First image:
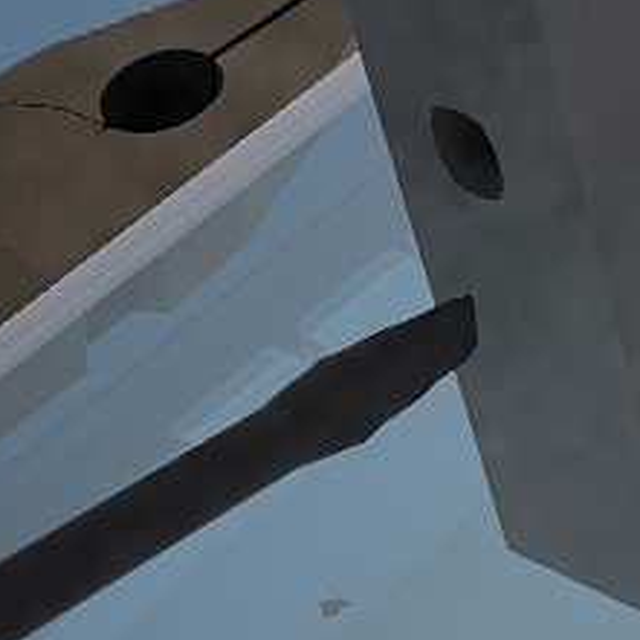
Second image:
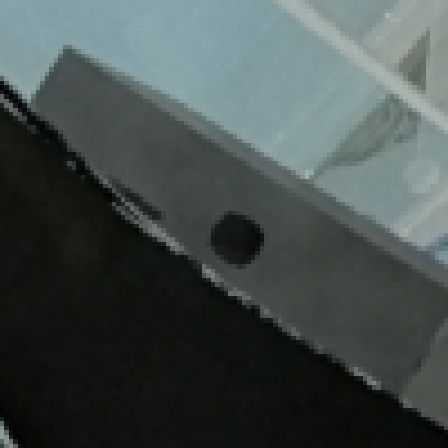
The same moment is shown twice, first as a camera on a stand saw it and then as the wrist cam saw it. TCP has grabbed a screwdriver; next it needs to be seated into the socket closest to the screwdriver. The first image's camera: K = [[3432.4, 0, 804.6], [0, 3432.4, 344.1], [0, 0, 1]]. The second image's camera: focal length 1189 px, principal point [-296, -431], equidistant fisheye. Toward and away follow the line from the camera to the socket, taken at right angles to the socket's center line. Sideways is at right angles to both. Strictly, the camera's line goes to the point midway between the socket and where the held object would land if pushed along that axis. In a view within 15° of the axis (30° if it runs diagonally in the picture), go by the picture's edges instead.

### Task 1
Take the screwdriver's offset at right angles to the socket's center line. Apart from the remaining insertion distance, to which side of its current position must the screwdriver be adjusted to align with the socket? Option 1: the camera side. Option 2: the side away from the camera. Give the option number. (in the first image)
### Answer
1
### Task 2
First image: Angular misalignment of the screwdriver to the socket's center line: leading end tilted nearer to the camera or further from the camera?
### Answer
Further
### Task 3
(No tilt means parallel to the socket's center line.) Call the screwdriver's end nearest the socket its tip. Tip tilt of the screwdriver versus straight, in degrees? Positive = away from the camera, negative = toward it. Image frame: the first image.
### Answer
+6°
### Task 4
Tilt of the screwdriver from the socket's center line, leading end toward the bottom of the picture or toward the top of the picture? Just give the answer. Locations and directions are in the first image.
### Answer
Down
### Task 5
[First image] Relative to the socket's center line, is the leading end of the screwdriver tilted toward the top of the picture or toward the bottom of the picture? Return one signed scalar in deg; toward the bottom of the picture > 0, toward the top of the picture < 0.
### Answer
9
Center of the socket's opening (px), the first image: [467, 153]
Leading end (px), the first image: [472, 321]
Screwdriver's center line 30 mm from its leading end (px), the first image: [93, 550]
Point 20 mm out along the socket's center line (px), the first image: [240, 348]
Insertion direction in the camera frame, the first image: [0.60, -0.59, 0.53]
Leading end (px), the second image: [151, 208]
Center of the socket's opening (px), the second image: [236, 239]
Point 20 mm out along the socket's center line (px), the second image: [143, 207]
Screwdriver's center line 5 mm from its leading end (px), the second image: [134, 202]
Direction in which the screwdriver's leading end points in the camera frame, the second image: [0.65, 0.54, 0.53]
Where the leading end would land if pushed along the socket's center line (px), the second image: [172, 215]
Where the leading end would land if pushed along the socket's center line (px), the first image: [522, 276]
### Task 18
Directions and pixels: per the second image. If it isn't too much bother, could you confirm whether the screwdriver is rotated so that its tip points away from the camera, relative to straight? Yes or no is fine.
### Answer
Yes
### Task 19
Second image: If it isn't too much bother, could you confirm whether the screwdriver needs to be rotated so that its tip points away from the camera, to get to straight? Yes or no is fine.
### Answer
No
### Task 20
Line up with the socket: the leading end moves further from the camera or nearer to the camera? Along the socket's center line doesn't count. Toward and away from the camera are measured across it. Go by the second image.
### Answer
Nearer
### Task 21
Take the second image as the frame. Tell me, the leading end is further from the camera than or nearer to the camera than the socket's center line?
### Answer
Further
